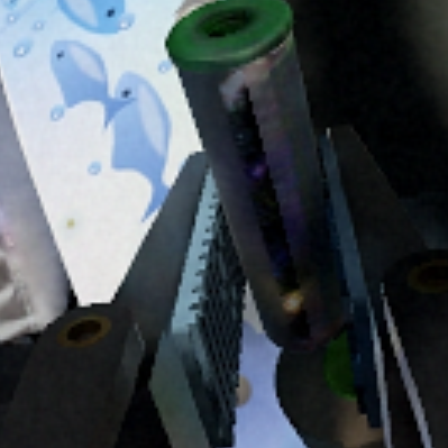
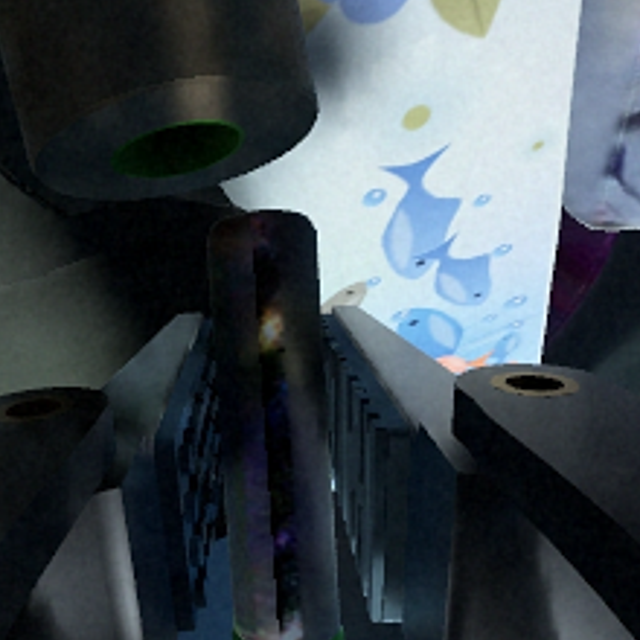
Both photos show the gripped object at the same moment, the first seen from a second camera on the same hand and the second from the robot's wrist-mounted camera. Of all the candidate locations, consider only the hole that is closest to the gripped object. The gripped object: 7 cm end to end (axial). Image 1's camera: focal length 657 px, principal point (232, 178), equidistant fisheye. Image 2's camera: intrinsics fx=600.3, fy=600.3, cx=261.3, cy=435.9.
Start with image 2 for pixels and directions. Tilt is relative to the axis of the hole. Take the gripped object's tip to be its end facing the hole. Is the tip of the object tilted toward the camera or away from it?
away
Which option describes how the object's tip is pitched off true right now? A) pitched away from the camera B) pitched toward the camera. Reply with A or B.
A
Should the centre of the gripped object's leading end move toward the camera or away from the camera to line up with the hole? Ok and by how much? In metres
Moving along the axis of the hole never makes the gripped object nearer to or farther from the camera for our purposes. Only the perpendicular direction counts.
toward, 0.005 m
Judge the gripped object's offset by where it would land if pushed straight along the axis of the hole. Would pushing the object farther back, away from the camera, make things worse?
Yes
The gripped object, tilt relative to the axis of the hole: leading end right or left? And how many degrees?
right, 10°
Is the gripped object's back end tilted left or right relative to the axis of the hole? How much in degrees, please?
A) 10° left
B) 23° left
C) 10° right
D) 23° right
A
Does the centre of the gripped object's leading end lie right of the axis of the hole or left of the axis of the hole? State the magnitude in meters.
right, 0.010 m
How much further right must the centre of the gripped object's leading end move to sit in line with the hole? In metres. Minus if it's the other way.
-0.010
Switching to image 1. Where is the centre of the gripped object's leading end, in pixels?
(305, 319)
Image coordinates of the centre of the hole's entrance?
(366, 357)
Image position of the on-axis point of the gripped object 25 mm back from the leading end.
(286, 238)
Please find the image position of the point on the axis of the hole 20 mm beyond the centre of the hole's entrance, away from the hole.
(342, 300)
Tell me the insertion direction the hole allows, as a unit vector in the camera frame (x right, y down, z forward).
[0.38, 0.75, 0.54]
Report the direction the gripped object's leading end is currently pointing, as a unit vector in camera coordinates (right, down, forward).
[0.22, 0.75, 0.62]
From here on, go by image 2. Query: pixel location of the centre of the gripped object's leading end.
(260, 225)
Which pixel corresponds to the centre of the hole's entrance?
(179, 152)
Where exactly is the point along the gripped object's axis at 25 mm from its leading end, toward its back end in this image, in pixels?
(268, 380)
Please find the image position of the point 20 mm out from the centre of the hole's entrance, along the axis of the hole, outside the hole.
(209, 284)
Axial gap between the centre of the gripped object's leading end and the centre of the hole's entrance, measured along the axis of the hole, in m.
0.012 m
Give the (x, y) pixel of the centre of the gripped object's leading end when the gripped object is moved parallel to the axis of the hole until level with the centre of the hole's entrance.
(243, 147)
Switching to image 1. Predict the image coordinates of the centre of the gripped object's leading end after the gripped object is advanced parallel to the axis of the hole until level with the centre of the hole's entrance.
(321, 352)
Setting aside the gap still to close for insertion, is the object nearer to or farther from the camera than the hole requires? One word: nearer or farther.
farther
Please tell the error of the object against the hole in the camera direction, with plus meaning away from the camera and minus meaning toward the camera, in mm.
+7 mm
